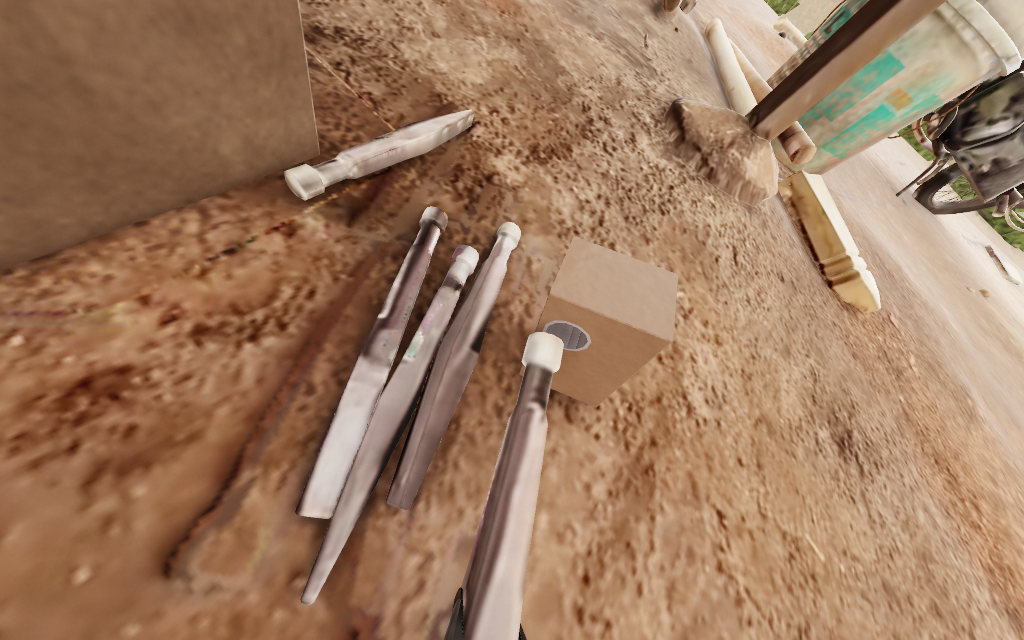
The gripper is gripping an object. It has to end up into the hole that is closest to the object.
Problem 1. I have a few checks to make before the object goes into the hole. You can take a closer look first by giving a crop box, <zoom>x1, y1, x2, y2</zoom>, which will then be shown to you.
<zoom>410, 300, 600, 490</zoom>
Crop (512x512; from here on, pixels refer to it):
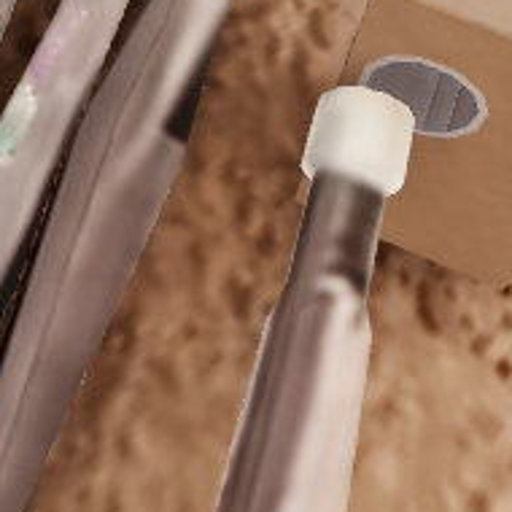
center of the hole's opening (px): x=421, y=98
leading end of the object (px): x=366, y=106
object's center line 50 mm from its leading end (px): x=313, y=347
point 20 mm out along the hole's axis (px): x=393, y=180
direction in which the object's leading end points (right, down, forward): [0.25, -0.82, 0.52]
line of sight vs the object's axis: 60°
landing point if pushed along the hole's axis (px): x=369, y=98
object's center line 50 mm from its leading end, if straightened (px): x=279, y=330
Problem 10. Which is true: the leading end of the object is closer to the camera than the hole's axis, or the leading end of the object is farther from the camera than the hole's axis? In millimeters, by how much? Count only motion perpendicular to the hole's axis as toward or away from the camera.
farther, 6.3 mm
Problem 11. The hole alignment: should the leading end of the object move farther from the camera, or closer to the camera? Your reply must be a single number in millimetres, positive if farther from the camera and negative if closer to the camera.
-6.3
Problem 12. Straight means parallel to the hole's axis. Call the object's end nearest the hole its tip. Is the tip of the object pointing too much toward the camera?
Yes
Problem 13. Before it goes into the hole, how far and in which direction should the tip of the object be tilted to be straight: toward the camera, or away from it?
4° away from the camera
